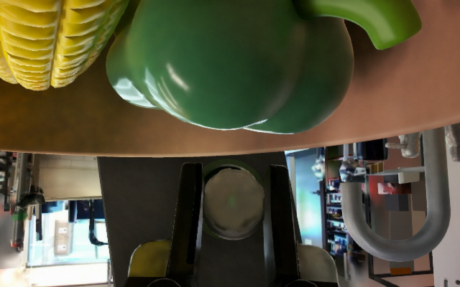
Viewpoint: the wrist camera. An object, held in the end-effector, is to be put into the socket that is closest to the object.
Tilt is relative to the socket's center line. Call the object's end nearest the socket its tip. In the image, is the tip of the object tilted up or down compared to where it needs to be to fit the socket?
down
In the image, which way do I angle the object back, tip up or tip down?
Tip up
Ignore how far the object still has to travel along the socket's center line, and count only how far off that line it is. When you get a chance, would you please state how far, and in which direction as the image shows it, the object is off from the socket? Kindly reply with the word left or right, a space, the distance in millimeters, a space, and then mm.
right 2.0 mm
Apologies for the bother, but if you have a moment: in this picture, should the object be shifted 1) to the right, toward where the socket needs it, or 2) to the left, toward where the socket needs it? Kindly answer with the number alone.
2
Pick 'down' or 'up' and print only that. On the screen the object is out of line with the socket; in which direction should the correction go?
up
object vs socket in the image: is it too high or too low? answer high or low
low
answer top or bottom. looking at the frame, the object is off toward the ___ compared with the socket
bottom
